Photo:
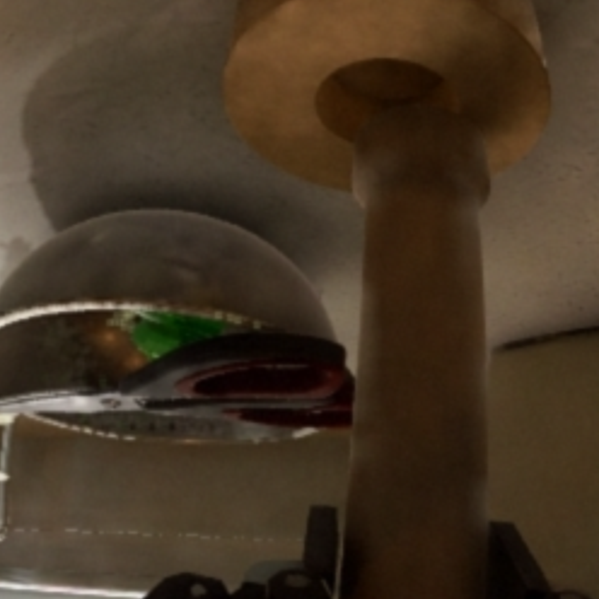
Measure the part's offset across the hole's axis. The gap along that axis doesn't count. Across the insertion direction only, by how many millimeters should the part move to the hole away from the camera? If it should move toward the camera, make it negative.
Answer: -11 mm
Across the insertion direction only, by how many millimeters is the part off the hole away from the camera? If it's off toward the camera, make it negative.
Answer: +11 mm
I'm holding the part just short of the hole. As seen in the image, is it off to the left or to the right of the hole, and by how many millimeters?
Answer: To the right, 10 mm
